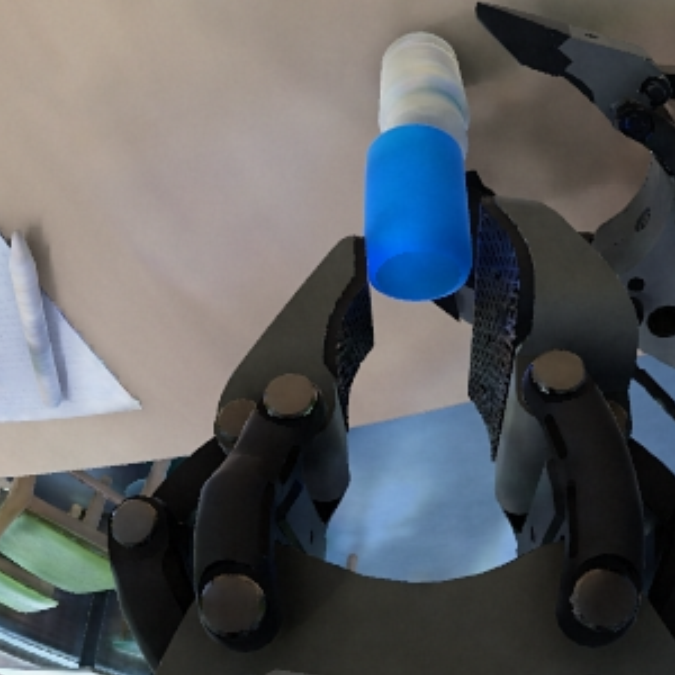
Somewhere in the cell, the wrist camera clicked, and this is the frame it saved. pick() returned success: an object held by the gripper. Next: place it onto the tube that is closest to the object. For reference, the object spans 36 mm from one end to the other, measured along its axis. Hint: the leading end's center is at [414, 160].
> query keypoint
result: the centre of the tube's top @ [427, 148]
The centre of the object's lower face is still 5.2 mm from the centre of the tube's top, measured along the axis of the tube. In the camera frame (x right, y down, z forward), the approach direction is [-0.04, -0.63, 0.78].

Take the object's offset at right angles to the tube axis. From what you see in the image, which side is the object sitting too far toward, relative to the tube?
The left
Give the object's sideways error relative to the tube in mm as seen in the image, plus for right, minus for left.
-3 mm
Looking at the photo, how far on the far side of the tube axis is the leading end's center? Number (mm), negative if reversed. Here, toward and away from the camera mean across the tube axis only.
0
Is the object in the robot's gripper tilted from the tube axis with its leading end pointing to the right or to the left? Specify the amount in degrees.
Right, 1°
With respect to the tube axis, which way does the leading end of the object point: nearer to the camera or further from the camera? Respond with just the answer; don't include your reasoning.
Nearer
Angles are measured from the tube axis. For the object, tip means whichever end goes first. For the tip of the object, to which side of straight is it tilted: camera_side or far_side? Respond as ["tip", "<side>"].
["tip", "camera_side"]
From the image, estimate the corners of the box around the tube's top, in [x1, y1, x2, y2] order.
[385, 110, 468, 183]
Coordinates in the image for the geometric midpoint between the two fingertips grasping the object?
[422, 244]
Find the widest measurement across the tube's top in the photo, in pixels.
84 px
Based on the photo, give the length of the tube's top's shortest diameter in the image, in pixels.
73 px
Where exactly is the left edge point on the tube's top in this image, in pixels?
[385, 151]
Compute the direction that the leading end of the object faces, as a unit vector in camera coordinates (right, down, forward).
[-0.04, -0.80, 0.60]
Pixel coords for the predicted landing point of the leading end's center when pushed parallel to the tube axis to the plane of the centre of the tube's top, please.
[414, 150]
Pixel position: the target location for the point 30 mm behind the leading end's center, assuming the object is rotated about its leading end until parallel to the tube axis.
[418, 230]
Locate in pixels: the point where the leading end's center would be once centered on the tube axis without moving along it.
[428, 158]
